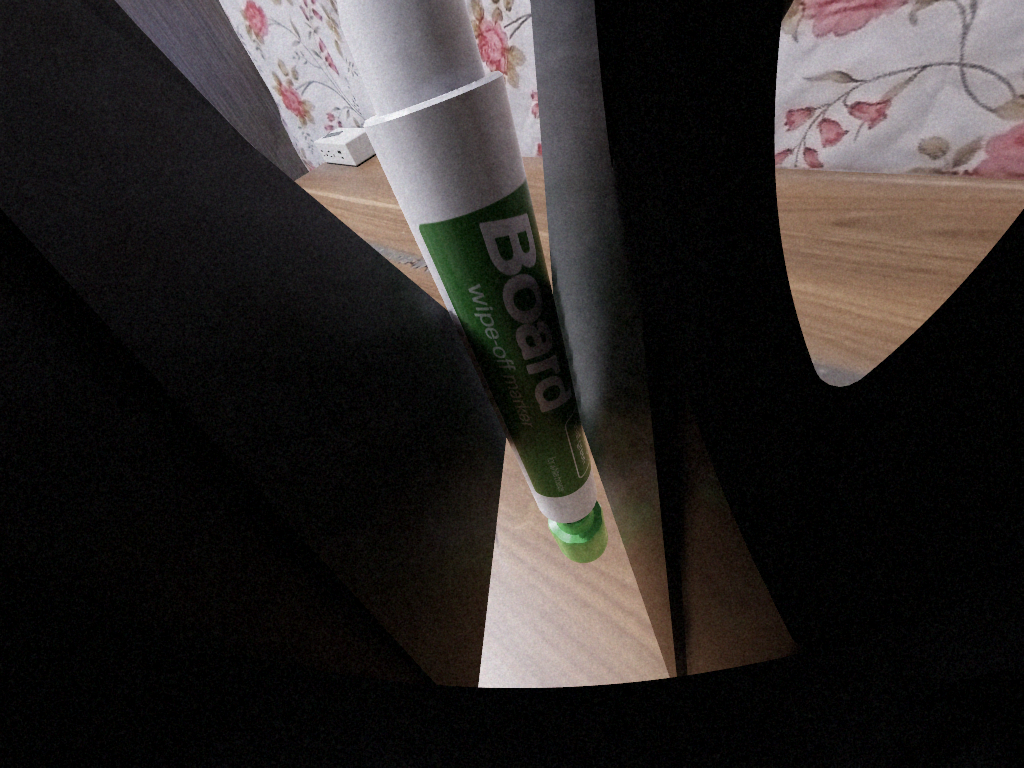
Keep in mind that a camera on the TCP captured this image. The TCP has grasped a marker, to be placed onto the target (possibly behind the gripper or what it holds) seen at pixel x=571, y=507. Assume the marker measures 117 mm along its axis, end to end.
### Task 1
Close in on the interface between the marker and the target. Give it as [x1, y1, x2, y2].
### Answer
[480, 420, 630, 570]
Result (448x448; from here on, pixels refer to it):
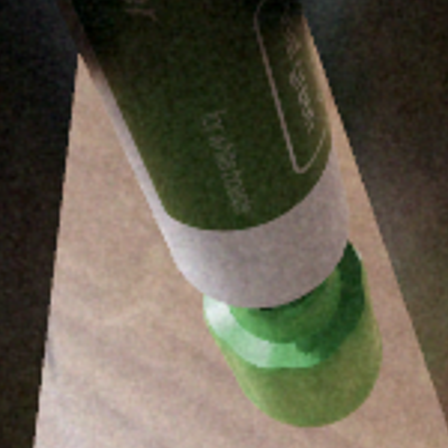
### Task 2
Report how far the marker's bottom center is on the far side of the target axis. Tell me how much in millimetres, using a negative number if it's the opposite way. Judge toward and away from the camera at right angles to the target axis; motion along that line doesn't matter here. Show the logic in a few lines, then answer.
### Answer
Bottom at [258, 223], target at [273, 261]
Gap along the axis ≈ 4.6 mm
Pushed straight on, it lands at [265, 242]
Its miss has a component of 21.1 px away from the camera
Scale that way ≈ 10.19 px/mm
Offset = 21.1 / 10.19 = 2.1 mm
Answer: 2.1
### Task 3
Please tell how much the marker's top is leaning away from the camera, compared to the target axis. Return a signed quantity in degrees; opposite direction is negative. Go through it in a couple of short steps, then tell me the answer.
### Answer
Bottom at [258, 223]
20 mm back along its center line: [216, 99]
If it were straight, that would be at [223, 129]
The difference has a component of 31.8 px away from the camera
At about 11.01 px/mm, that's 31.8 / 11.01 = 2.9 mm
Its top leans asin(2.9 / 20) = 8° that way, so its bottom points towards the camera
Answer: 8
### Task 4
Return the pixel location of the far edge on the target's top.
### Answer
[254, 211]
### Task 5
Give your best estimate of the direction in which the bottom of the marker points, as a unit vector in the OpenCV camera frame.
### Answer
[0.27, 0.71, 0.65]
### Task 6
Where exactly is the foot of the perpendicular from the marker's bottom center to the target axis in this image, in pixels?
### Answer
[266, 243]
